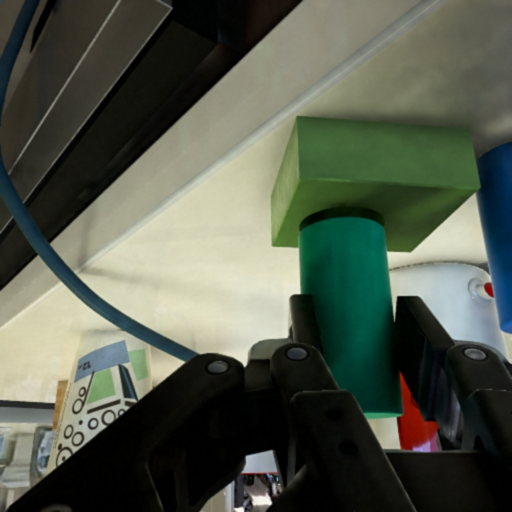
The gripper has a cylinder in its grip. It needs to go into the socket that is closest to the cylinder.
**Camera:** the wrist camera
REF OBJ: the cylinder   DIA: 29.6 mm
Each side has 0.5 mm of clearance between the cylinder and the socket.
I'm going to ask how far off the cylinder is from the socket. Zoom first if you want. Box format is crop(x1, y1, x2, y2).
crop(190, 140, 500, 450)
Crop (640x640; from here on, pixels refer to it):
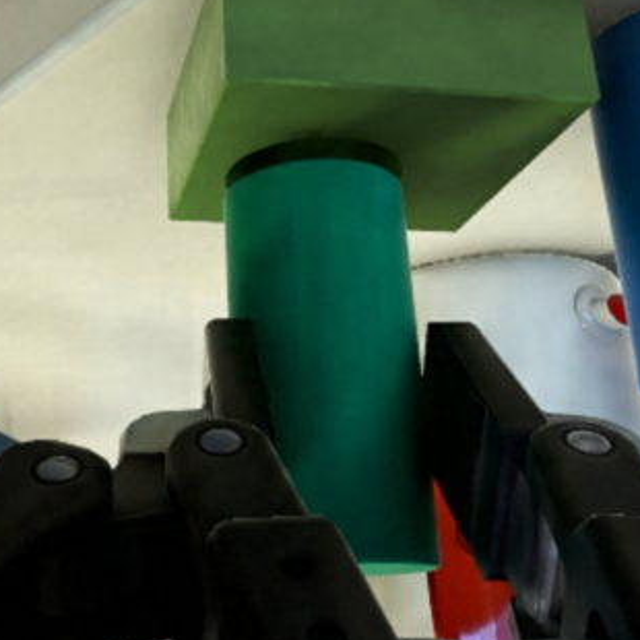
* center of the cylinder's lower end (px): [311, 194]
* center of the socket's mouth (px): [312, 177]
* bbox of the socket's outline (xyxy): [225, 137, 402, 211]
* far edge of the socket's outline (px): [315, 211]
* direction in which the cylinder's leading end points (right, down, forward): [-0.01, -0.93, 0.36]
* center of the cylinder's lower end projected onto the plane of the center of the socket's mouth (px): [309, 165]
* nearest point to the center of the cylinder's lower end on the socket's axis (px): [315, 205]

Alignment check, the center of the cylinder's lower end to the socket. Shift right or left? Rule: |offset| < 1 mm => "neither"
neither

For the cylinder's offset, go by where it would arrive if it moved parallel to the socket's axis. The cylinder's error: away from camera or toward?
Toward the camera.

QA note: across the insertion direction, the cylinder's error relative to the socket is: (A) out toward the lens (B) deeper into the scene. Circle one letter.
A

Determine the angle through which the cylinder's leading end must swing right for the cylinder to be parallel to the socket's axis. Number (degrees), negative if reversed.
-0.1

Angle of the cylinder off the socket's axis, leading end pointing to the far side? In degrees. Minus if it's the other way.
-0.7
